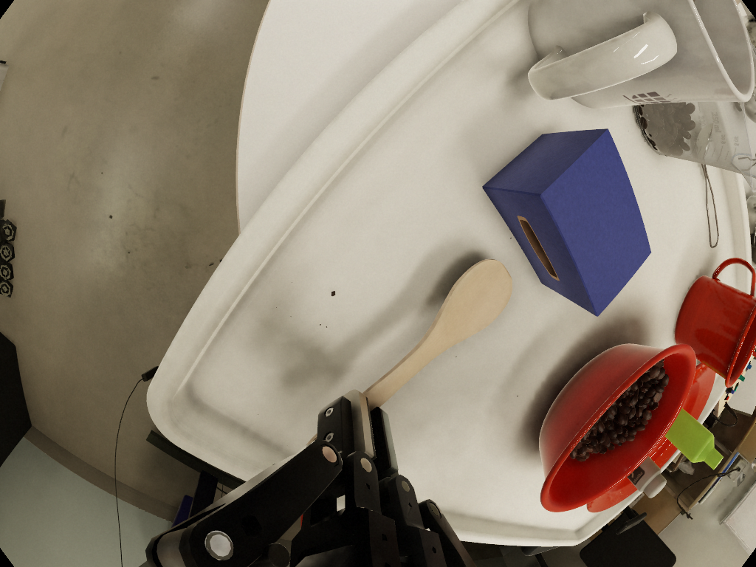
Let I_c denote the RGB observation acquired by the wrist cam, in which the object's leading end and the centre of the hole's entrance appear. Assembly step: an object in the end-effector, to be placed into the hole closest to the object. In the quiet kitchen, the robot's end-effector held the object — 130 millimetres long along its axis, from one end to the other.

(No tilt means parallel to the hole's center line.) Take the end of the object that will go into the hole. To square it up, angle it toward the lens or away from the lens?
Toward the lens

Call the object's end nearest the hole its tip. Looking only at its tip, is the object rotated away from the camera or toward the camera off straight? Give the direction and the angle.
Away from the camera, 6°

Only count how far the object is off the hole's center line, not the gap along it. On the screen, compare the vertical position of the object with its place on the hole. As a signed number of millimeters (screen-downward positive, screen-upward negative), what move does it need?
+3.4 mm

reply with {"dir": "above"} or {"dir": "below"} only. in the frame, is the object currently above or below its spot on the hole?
{"dir": "above"}

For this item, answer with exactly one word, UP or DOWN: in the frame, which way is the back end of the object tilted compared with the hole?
DOWN

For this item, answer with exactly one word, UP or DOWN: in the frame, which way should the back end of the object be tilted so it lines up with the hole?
UP

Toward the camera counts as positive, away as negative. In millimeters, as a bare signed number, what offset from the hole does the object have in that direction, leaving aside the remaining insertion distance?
-3.2
